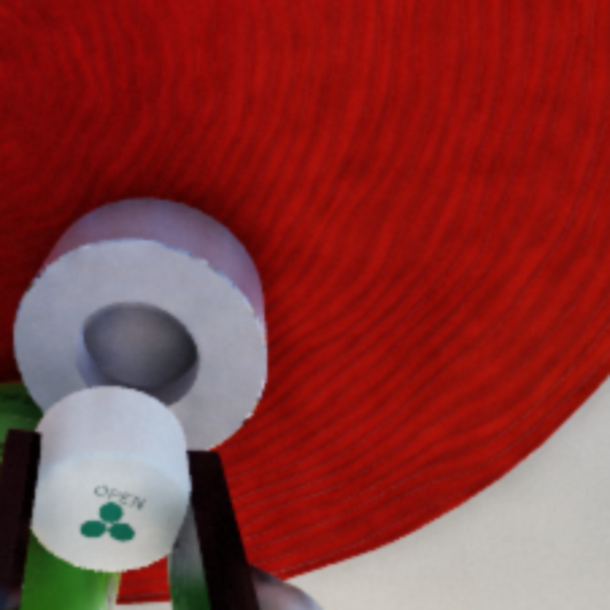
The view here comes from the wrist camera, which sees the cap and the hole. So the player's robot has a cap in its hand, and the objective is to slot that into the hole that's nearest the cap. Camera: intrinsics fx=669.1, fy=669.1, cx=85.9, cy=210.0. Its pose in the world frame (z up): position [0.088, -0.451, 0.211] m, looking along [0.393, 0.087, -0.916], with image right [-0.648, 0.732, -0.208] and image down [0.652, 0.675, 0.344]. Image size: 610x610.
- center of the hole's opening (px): [135, 358]
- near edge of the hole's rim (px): [149, 304]
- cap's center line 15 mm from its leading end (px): [109, 505]
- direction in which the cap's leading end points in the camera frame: [0.03, -0.40, 0.91]
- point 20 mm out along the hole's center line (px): [122, 408]
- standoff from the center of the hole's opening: 34.0 mm
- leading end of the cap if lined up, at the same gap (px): [111, 451]

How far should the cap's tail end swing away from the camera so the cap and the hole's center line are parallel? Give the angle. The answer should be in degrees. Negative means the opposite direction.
-1

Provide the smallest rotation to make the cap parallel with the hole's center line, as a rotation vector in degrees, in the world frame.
[10, 5, 0]

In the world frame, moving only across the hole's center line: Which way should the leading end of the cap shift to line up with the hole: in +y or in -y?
+y

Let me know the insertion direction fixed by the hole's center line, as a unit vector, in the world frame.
[0.00, 0.00, -1.00]

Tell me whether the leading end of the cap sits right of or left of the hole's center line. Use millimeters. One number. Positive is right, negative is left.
-0.7

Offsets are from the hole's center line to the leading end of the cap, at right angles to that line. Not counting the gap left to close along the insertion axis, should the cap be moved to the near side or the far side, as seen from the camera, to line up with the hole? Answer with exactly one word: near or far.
far

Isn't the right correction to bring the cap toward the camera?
No

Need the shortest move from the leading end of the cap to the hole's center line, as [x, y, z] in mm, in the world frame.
[1.0, 1.4, 0.0]
